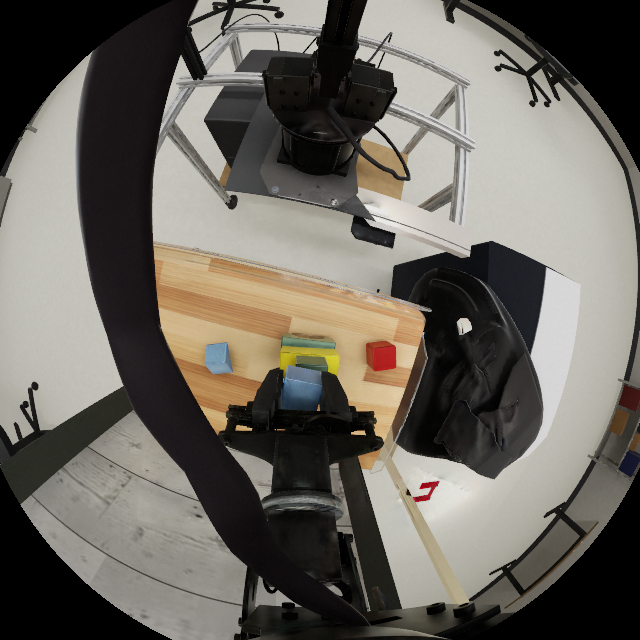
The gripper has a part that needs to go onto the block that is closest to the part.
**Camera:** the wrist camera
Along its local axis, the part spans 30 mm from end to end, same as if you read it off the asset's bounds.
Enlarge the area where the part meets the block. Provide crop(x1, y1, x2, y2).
crop(240, 330, 340, 430)
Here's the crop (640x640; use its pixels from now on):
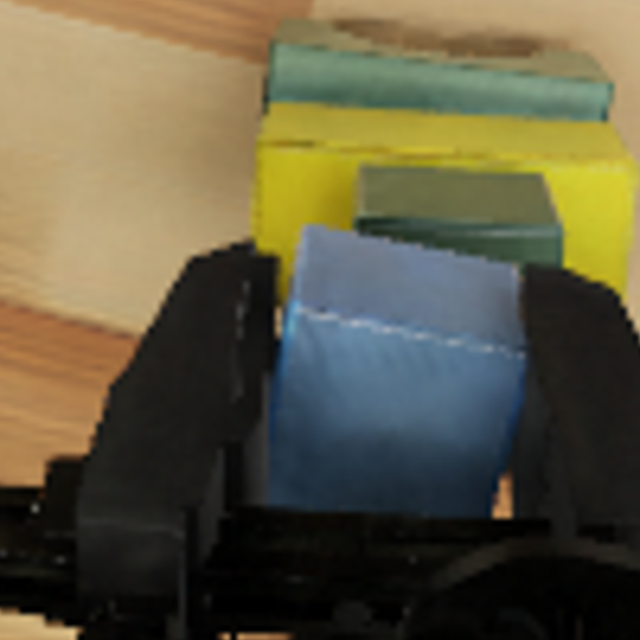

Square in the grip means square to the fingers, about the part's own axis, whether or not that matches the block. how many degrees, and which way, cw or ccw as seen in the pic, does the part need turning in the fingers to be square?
9.0° ccw

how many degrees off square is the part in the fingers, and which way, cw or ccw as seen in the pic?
9.0° cw

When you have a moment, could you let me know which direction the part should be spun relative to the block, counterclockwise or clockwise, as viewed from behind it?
Counterclockwise

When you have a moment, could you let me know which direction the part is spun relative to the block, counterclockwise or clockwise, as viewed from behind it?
Clockwise

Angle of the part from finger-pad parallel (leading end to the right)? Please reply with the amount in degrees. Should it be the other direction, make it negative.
0.0

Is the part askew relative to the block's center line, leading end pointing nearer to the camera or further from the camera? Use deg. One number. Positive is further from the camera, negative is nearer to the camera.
-1.0

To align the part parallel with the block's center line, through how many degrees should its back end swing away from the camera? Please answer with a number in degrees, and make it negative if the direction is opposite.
-1.0

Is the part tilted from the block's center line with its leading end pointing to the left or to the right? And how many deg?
0.1° right
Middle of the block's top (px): [453, 323]
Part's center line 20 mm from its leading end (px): [389, 401]
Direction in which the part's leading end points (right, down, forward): [-0.08, -0.13, 0.99]

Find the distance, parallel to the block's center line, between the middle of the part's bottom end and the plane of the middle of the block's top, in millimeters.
Hard to tell from this far: roughly 0 to 15 mm. A closer look would settle it.
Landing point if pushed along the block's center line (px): [388, 324]
